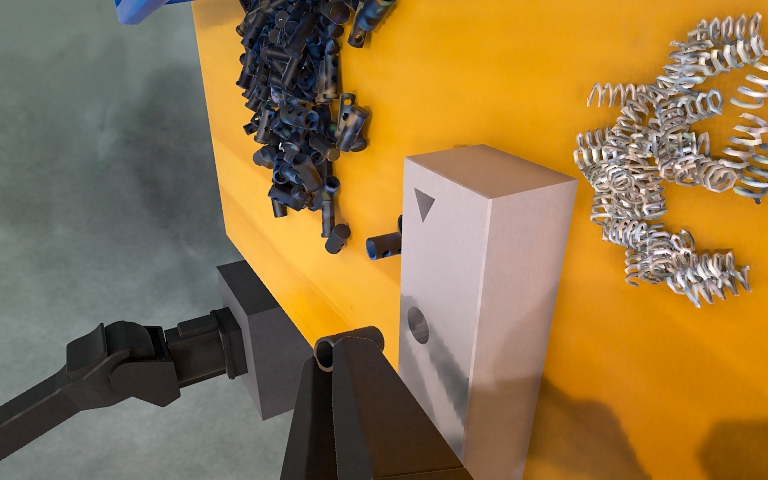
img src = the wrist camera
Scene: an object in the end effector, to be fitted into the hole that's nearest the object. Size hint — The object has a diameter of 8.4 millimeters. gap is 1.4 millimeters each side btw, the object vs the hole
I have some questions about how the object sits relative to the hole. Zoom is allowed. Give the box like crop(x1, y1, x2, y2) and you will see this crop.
crop(280, 240, 500, 460)
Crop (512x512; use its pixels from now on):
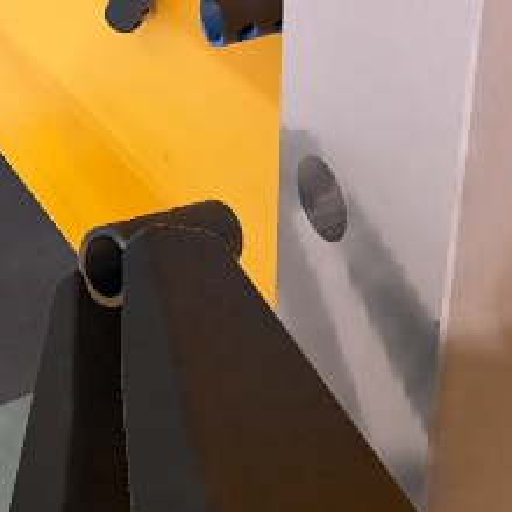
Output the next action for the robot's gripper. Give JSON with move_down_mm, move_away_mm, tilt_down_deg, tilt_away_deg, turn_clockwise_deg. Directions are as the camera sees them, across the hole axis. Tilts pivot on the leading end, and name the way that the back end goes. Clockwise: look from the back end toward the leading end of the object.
{"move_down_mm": -0.1, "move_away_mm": 2.4, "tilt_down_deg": 2, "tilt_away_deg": 25, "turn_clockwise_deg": 0}
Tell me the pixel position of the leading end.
(217, 234)
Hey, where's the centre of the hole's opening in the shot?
(321, 198)
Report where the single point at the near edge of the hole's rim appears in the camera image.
(341, 191)
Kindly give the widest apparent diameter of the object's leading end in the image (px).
73 px
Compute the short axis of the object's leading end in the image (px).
53 px
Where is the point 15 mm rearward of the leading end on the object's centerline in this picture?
(126, 260)
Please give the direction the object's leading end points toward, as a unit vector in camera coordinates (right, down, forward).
[0.63, -0.03, 0.77]
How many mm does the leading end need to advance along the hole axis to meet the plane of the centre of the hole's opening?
16 mm
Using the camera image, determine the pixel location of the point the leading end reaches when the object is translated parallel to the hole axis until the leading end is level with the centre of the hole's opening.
(329, 196)
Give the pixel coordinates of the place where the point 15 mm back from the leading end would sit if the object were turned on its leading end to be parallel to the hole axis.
(99, 275)
